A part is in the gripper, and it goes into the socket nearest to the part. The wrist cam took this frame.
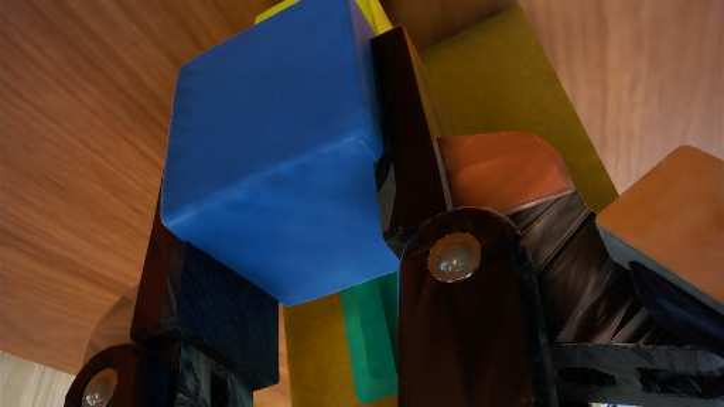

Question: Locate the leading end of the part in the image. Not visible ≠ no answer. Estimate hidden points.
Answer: (356, 205)

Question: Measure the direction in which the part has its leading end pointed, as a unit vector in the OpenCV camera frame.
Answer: [0.45, 0.49, 0.74]

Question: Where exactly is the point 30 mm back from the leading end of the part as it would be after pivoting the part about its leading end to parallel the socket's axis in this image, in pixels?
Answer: (256, 100)

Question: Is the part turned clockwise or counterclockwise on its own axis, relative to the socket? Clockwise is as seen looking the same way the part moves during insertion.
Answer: clockwise

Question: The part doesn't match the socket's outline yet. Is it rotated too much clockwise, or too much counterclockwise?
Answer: It's rotated too much clockwise.

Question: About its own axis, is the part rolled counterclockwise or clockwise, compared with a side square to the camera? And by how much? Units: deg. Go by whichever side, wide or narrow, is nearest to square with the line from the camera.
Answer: clockwise, 28 deg

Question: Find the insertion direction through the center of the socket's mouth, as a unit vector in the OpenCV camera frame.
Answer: [0.43, 0.46, 0.78]

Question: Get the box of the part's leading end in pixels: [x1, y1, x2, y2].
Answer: [280, 107, 456, 313]

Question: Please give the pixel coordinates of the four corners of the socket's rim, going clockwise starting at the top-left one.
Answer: (345, 238), (480, 184), (532, 330), (371, 382)

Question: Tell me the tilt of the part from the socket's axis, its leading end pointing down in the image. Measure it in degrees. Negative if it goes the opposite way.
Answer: 2

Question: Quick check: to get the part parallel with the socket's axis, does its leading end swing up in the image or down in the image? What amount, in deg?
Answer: up, 2 deg

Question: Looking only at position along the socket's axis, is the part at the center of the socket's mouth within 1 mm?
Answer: no

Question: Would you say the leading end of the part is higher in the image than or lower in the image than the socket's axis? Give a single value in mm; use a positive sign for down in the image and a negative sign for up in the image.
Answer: 0.1

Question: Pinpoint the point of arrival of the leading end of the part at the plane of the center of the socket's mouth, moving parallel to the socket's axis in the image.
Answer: (426, 279)

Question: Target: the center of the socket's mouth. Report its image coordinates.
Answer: (428, 278)

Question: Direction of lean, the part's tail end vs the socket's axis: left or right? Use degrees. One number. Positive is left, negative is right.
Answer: 1

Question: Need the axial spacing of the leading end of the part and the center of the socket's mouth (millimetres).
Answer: 35.1 mm
